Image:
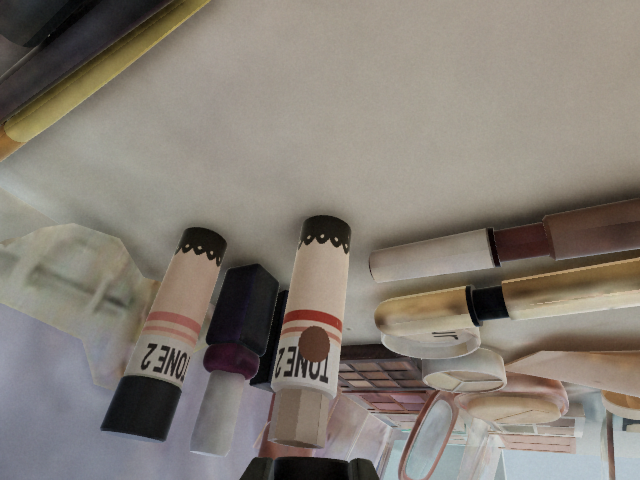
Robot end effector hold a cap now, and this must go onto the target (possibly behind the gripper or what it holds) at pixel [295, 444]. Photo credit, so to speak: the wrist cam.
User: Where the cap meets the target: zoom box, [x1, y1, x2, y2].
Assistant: [230, 310, 400, 480]
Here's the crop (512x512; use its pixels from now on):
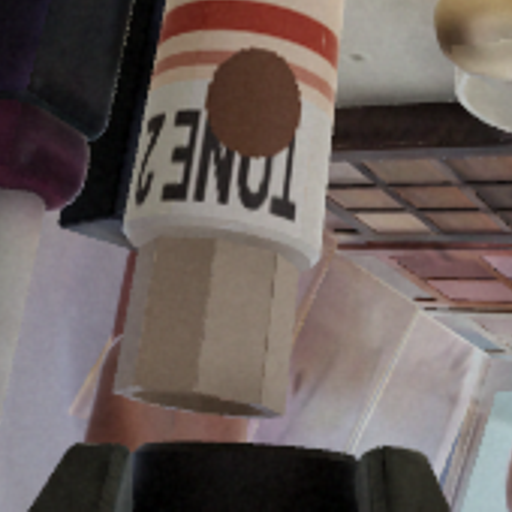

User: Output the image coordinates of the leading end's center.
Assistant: [247, 451]

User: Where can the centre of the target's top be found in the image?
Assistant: [198, 404]

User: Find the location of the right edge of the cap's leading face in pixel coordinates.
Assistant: [363, 458]

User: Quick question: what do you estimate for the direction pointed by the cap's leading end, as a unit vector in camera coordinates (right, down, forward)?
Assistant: [0.04, -0.83, 0.56]

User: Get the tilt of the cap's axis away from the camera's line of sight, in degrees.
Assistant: 86

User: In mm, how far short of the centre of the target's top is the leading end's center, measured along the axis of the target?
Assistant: 3 mm

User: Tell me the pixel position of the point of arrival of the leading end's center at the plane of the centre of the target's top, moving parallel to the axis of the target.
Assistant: [252, 409]

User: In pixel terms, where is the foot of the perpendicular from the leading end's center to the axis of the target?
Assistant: [192, 445]

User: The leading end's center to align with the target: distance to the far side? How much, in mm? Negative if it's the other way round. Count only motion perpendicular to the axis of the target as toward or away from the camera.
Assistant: 2

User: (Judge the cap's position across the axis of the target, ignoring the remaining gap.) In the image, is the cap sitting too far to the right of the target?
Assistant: Yes

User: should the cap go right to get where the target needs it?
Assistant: no

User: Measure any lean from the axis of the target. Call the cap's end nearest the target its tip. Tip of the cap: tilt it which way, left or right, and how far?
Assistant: 5° to the right
